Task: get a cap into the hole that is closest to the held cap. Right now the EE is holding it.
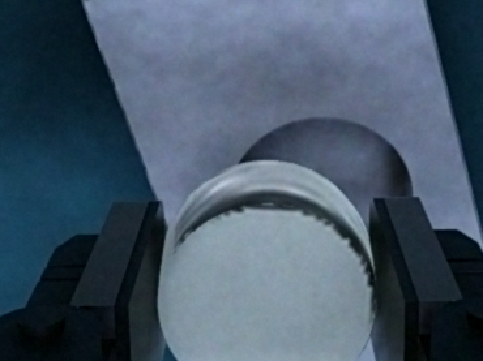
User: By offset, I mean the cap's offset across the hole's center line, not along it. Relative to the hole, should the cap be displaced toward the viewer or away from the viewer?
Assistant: Away from the viewer
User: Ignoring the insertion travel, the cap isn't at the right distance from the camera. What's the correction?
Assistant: Move it farther from the camera.
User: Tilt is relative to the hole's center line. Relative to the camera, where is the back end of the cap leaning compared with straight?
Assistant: Toward the camera
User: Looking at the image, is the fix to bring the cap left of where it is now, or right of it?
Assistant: The fix is to bring it right.
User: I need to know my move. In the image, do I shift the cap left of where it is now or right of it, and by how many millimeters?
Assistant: Right of it, 9.3 mm
